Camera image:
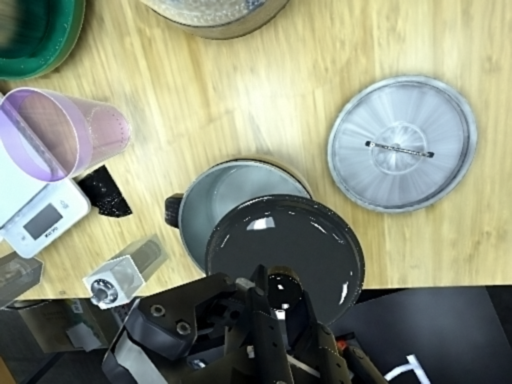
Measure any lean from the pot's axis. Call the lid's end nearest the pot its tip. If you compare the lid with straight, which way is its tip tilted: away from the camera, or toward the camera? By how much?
Away from the camera, 3 degrees
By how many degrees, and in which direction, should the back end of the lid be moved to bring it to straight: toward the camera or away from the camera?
3°, away from the camera
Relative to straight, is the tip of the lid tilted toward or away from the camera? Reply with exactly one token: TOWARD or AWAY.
AWAY
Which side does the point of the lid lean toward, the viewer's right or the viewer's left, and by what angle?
The viewer's left, 3°
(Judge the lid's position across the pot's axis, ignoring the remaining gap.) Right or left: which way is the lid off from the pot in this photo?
It's off to the right.
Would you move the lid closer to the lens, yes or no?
Yes
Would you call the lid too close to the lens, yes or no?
No
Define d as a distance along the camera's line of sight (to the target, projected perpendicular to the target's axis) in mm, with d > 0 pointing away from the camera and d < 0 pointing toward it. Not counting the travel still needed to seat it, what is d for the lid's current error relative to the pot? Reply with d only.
8.2
